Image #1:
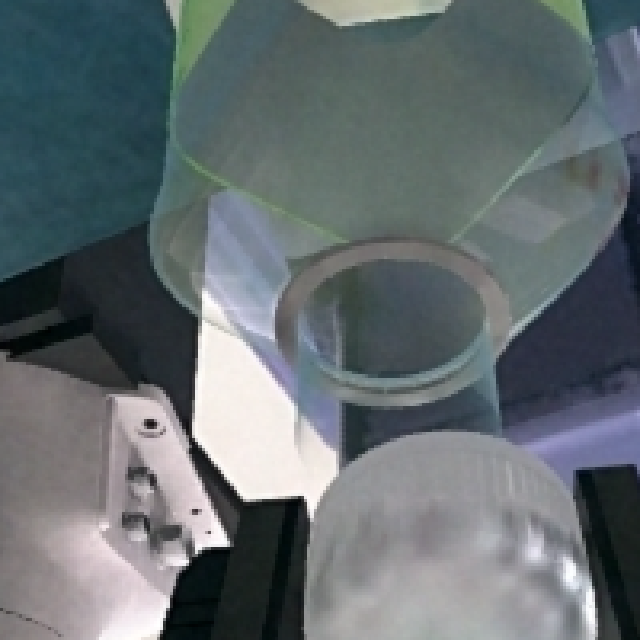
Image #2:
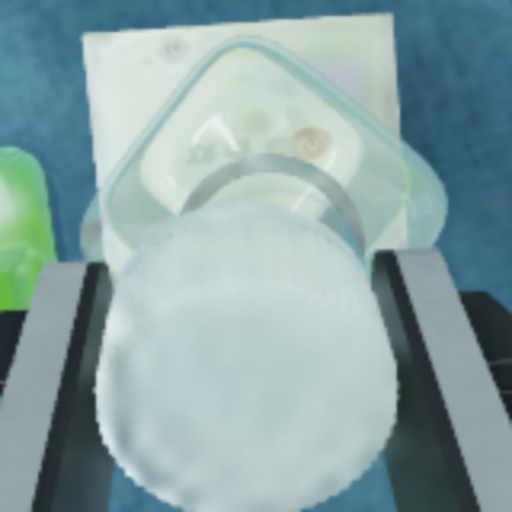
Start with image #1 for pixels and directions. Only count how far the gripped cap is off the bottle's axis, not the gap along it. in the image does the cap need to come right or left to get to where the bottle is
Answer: left
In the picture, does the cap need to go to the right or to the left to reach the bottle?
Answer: It needs to go to the left.
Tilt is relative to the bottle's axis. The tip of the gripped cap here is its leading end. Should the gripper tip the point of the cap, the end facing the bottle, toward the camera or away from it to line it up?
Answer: Toward the camera
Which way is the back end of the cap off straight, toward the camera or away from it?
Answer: Toward the camera, by 16°.
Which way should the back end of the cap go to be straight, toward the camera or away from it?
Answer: Away from the camera, by 16°.
